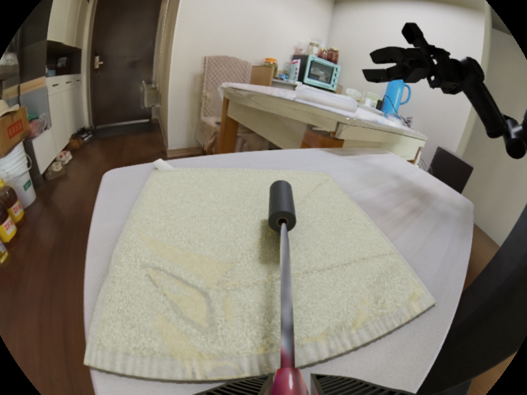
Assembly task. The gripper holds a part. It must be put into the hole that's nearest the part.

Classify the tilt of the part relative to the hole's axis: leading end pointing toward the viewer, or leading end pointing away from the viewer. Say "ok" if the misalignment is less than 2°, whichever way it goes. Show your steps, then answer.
Leading end at (283, 224)
50 mm back along its center line: (285, 282)
If it were straight, that would be at (285, 282)
The difference has a component of 0.2 px away from the viewer
At about 1.04 px/mm, that's 0.2 / 1.04 = 0.2 mm
Its rear end leans asin(0.2 / 50) = 0° that way
=> ok
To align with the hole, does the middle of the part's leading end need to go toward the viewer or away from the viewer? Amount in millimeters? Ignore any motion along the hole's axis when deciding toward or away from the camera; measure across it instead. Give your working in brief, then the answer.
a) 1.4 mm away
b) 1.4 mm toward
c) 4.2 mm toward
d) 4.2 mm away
Leading end at (283, 224), hole at (282, 222)
Gap along the axis ≈ 7.3 mm
Pushed straight in, it lands at (283, 217)
Its miss has a component of 4.4 px toward the viewer
Scale that way ≈ 1.06 px/mm
Offset = 4.4 / 1.06 = 4.2 mm
=> d
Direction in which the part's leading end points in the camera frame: [0.06, -0.53, 0.85]
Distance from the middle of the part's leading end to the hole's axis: 4.3 mm
